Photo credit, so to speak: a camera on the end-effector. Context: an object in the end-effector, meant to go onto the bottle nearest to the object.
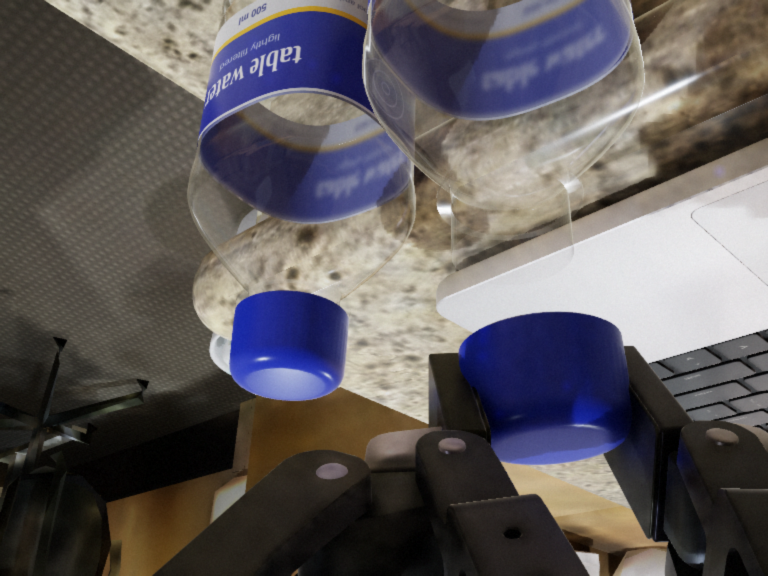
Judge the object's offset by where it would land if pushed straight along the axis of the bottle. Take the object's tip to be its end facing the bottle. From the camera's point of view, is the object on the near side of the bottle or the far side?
The near side.
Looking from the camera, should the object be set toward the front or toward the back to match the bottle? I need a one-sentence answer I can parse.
It should be set toward the back.
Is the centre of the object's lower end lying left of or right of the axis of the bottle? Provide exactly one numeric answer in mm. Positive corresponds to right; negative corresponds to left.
4.2
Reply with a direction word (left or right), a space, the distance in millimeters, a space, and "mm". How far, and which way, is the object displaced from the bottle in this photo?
right 4.2 mm
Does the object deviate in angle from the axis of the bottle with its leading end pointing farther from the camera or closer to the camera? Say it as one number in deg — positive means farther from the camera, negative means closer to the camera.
-1.1
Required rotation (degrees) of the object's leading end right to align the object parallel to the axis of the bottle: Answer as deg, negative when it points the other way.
3.2
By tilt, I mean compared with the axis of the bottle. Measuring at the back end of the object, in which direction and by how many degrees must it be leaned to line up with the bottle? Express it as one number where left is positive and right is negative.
+3.2°
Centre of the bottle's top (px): (512, 255)
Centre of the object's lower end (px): (538, 346)
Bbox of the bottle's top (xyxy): [452, 222, 573, 284]
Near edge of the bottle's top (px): (509, 222)
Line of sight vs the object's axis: 66.6°
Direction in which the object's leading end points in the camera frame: [-0.03, -0.88, 0.47]
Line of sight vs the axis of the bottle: 59.2°
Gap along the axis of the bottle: 22.1 mm
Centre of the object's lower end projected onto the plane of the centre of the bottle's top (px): (532, 248)
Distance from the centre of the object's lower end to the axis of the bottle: 4.8 mm
